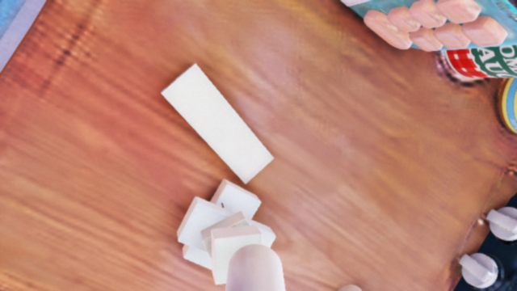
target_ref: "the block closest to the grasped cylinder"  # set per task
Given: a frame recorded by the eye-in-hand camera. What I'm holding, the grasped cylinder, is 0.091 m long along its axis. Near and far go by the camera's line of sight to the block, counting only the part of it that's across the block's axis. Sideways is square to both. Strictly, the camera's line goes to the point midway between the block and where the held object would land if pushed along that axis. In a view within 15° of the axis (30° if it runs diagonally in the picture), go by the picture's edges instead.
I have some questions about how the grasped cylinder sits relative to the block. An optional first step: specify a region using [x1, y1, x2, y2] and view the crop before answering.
[170, 171, 290, 291]
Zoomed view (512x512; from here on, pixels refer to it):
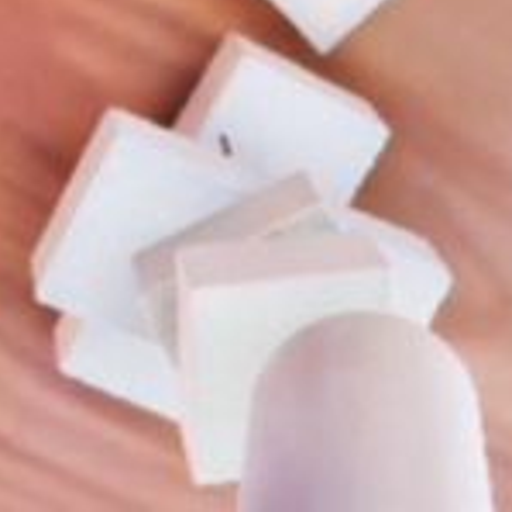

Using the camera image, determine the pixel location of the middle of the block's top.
(294, 377)

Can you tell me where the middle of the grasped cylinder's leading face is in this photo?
(364, 414)

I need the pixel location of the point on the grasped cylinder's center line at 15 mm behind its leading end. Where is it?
(362, 479)

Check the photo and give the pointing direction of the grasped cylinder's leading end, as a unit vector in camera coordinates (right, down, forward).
[0.00, -0.21, 0.98]

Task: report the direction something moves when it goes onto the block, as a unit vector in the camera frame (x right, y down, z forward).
[-0.25, -0.19, 0.95]

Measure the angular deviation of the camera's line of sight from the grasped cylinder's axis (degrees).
30 degrees

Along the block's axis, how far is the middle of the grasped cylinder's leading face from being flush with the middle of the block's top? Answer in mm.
15.3 mm

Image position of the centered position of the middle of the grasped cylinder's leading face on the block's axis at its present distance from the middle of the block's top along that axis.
(318, 433)

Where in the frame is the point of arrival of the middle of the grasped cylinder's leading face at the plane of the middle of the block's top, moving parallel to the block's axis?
(337, 359)

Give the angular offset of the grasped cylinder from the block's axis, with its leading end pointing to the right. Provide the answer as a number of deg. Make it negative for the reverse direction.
14

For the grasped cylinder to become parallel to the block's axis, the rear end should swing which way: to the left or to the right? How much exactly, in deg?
right, 14 degrees
